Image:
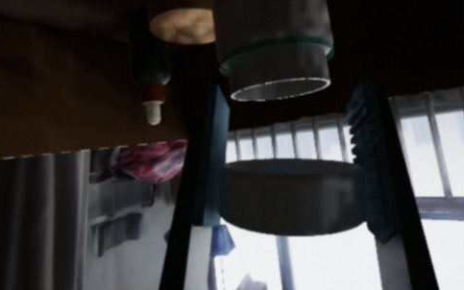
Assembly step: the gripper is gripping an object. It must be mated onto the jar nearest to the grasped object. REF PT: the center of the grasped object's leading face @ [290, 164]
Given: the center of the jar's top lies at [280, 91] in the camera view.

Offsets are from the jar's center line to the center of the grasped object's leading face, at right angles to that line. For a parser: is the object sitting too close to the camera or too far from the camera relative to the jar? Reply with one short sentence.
It is too close to the camera.

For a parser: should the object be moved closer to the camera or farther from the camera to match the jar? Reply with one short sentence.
It should be moved farther from the camera.

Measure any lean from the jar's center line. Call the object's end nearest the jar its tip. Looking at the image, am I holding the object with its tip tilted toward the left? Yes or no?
No

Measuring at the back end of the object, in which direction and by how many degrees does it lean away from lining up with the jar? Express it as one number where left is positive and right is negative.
+7°
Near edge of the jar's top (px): [278, 80]
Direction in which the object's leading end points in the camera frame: [0.00, -0.99, 0.13]
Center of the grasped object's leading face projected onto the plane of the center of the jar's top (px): [278, 83]
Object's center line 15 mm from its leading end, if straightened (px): [296, 208]
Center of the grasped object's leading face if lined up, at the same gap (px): [290, 160]
